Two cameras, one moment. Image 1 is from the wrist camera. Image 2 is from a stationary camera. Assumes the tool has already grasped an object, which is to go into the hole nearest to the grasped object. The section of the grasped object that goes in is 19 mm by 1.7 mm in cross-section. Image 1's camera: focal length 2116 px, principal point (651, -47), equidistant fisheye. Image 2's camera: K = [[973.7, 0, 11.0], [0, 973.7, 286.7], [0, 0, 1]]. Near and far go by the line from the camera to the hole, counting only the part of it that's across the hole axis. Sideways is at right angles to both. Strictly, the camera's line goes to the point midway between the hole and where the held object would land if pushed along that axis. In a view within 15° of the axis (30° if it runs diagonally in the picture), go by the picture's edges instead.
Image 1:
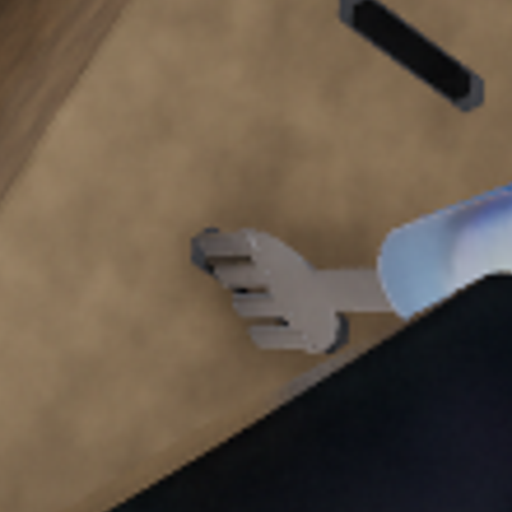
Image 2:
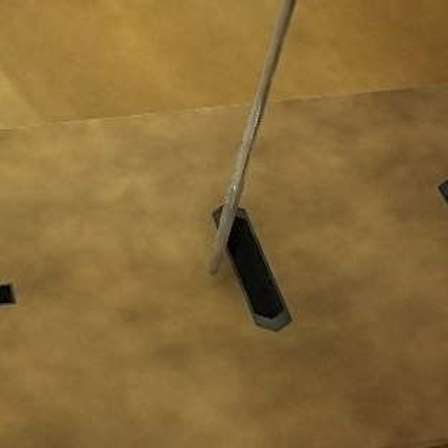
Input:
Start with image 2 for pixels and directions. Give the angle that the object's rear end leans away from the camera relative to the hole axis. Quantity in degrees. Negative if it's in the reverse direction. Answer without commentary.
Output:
0
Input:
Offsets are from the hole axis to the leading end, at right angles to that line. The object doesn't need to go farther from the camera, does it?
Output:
No, it doesn't.
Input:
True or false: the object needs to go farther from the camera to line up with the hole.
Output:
False
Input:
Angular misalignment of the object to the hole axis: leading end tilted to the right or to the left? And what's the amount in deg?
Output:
left, 1°
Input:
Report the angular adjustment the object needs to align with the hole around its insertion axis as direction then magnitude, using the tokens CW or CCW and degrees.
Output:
CCW 27
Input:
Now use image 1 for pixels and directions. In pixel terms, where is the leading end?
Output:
(229, 290)
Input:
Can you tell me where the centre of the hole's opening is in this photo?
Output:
(271, 291)
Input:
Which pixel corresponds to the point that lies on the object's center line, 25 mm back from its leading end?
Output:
(301, 289)
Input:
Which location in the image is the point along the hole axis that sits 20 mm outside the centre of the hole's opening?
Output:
(327, 291)
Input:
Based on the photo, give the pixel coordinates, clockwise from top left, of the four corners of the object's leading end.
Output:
(193, 238), (203, 232), (265, 342), (256, 348)
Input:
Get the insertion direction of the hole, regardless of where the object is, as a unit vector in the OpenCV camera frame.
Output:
[-0.53, 0.15, 0.84]
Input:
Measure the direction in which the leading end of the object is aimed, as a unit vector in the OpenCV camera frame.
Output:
[-0.54, 0.15, 0.83]
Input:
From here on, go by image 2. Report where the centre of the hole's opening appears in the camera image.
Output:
(250, 264)
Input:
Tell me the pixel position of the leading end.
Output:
(221, 236)
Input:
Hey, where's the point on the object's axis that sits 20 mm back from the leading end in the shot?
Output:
(247, 147)
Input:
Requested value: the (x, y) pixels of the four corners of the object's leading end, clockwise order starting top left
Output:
(225, 198), (234, 201), (216, 277), (206, 274)
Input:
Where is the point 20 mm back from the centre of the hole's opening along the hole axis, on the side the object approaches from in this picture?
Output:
(278, 177)
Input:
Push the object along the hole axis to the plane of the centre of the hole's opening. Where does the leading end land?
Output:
(219, 241)
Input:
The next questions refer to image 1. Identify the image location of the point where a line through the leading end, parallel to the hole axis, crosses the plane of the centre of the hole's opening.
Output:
(226, 290)
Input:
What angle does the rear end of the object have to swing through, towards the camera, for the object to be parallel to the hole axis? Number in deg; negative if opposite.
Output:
1
